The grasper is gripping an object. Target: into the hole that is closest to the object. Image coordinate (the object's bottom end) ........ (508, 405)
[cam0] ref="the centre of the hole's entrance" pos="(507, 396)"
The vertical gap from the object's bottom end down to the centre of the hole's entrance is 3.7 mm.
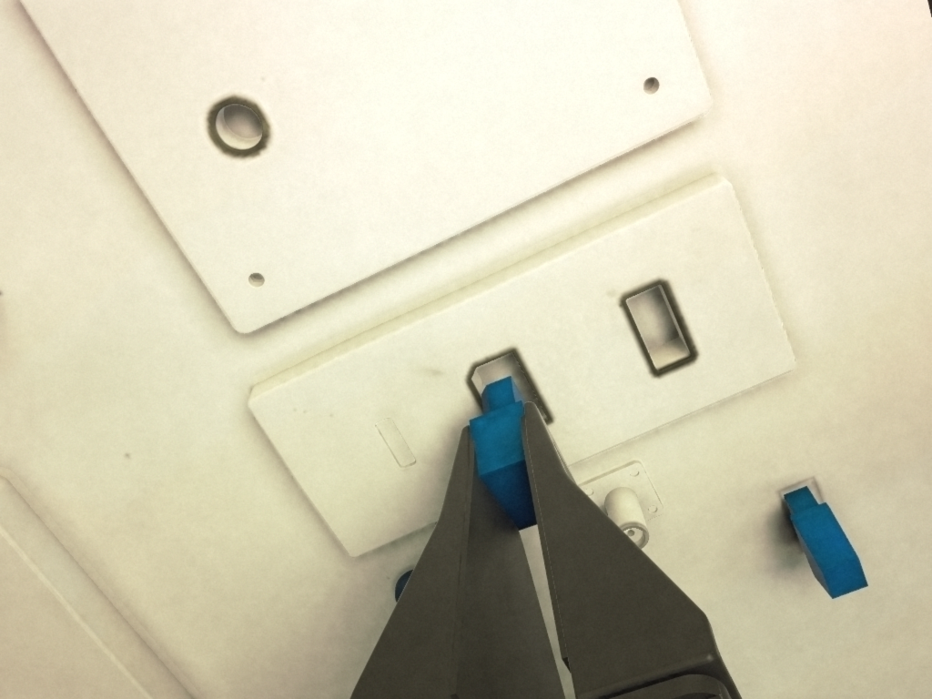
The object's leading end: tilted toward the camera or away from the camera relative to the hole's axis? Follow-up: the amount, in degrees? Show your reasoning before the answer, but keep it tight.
Leading end at (508, 405)
20 mm back along its center line: (519, 473)
If it were straight, that would be at (517, 452)
The difference has a component of 22.6 px away from the camera
At about 4.03 px/mm, that's 22.6 / 4.03 = 5.6 mm
Its back end leans asin(5.6 / 20) = 16° that way, so its leading end points toward the camera
So: toward, 16°

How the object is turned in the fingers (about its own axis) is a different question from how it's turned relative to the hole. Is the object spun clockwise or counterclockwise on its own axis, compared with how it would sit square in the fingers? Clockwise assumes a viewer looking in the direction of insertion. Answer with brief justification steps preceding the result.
Across its leading end, its midline runs from (491, 411) to (524, 399)
Square in the fingers, that would run from (492, 411) to (524, 398)
So it's rolled about 2° clockwise
So: clockwise

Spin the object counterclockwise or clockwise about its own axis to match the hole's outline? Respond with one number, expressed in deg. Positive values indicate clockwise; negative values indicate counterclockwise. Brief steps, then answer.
Across its leading end, its midline runs from (491, 411) to (524, 399)
Matched to the hole, that would run from (491, 411) to (524, 398)
So it's rolled about 1° clockwise
So: -1

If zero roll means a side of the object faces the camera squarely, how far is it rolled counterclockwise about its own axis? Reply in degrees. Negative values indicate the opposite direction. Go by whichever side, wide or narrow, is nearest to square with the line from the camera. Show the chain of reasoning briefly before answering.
Across its leading end, its midline runs from (491, 411) to (524, 399)
Square to the camera, that would run from (490, 408) to (525, 402)
So it's rolled about 15° counterclockwise
So: 15

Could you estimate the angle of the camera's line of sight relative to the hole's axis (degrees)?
29°

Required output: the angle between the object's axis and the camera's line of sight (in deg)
46°

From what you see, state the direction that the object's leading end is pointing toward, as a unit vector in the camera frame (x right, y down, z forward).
[-0.09, -0.67, 0.74]

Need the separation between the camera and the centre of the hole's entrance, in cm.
22.0 cm

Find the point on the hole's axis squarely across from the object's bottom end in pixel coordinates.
(509, 404)

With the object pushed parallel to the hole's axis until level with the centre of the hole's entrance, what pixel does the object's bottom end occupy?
(506, 397)
